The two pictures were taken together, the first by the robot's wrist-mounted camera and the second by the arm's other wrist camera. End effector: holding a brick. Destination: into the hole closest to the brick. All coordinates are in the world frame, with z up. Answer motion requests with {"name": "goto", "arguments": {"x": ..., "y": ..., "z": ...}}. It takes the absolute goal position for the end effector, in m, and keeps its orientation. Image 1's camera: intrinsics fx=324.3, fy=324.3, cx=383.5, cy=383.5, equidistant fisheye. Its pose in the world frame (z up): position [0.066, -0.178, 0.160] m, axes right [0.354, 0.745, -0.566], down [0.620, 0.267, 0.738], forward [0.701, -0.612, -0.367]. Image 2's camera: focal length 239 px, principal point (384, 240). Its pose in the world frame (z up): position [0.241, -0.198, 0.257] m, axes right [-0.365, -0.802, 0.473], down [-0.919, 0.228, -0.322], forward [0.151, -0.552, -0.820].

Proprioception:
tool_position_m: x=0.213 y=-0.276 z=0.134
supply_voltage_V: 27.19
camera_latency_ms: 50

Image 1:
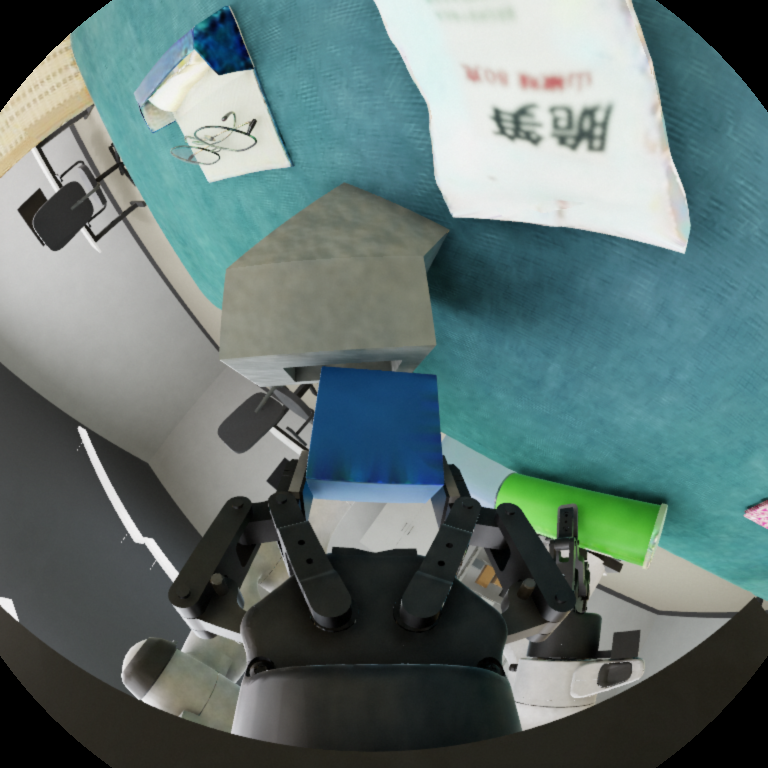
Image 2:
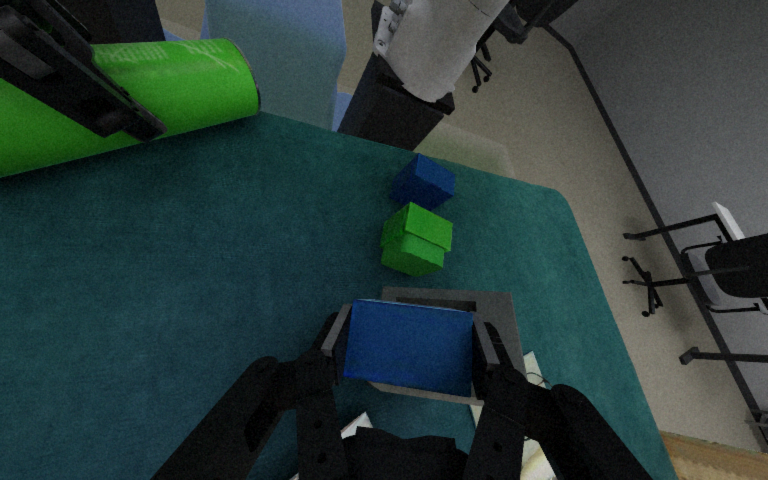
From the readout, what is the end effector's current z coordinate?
0.134 m

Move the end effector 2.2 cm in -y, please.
{"name": "goto", "arguments": {"x": 0.213, "y": -0.298, "z": 0.134}}
